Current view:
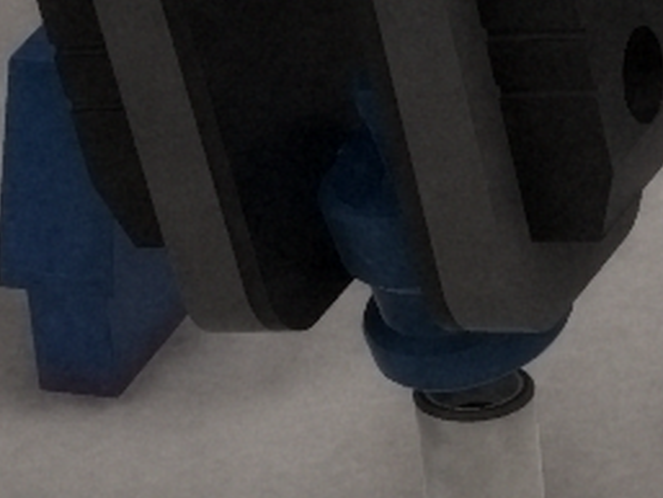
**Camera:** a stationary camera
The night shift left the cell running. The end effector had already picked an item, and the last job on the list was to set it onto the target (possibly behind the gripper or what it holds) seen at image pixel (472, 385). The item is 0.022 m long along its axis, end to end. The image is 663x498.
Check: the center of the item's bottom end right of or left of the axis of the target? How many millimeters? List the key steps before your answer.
Lower end at (475, 329), target at (472, 385)
Gap along the axis ≈ 3.1 mm
Pushed straight on, it lands at (479, 368)
Its miss has a component of 8.4 px right
Scale that way ≈ 14.56 px/mm
Offset = 8.4 / 14.56 = 0.6 mm
=> right, 0.6 mm

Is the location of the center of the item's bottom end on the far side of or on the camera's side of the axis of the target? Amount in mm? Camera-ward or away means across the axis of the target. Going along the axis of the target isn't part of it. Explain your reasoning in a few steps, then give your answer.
Lower end at (475, 329), target at (472, 385)
Gap along the axis ≈ 3.1 mm
Pushed straight on, it lands at (479, 368)
Its miss has a component of 16.6 px away from the camera
Scale that way ≈ 6.9 px/mm
Offset = 16.6 / 6.9 = 2.4 mm
=> far side, 2.4 mm

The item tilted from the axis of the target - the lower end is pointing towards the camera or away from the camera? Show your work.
If it were straight, the item would be seen about 62° from end-on
It's seen about 54° from end-on
Its back end leans 62 - 54 = 8° towards the camera, so its lower end points away from the camera
=> away
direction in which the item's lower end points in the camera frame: [0.32, 0.75, 0.58]
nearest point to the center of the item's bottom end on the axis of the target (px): (468, 346)
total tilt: 16°
